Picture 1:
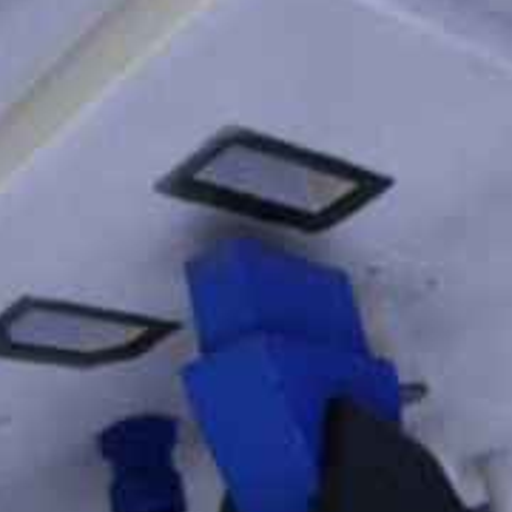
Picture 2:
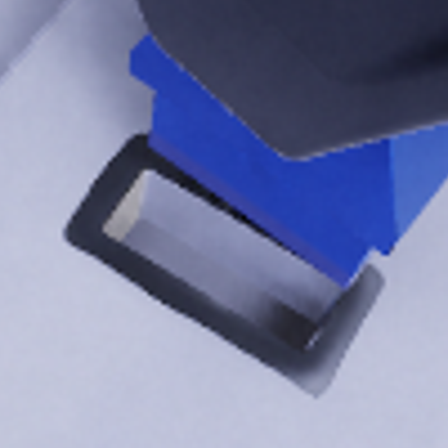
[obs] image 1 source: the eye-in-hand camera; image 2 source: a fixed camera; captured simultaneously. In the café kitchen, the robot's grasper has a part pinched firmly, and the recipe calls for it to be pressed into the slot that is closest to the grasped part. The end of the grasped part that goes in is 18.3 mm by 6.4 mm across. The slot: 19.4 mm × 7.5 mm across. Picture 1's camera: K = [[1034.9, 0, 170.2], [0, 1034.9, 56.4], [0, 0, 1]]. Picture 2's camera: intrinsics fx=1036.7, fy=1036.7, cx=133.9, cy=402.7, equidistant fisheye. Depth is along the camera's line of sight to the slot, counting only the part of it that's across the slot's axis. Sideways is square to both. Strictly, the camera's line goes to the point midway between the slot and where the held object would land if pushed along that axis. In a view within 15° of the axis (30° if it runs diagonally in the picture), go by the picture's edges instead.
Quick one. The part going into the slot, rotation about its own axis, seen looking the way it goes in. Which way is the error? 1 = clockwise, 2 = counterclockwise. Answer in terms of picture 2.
1
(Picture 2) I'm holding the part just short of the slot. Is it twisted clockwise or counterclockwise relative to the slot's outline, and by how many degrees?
Clockwise, 6.7 degrees.
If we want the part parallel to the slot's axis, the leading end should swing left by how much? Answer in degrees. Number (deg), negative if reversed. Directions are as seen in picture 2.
1.4
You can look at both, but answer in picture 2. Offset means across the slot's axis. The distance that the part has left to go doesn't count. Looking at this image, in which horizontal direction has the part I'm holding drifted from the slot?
To the right.
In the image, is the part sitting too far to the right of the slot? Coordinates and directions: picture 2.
Yes
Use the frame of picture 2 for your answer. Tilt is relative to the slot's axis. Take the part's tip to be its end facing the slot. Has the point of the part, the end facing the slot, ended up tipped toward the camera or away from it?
Toward the camera
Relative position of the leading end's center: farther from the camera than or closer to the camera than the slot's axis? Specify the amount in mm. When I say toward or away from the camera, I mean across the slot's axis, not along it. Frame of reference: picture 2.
3.2 mm farther
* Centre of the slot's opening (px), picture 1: (279, 185)
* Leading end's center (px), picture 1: (269, 267)
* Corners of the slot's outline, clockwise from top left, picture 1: (183, 182), (234, 143), (368, 187), (318, 221)
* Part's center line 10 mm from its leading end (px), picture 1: (292, 368)
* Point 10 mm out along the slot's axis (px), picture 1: (303, 274)
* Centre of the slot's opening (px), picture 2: (225, 256)
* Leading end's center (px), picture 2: (270, 187)
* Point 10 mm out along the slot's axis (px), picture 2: (244, 202)
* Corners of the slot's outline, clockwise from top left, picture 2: (148, 160), (350, 284), (305, 358), (97, 229)
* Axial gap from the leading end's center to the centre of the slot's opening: 7.7 mm
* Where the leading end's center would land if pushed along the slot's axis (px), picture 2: (253, 228)
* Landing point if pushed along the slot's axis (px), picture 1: (251, 199)
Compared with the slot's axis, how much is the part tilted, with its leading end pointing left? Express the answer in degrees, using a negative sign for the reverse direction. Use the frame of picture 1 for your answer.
-0.9
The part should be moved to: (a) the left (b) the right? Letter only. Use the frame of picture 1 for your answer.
b
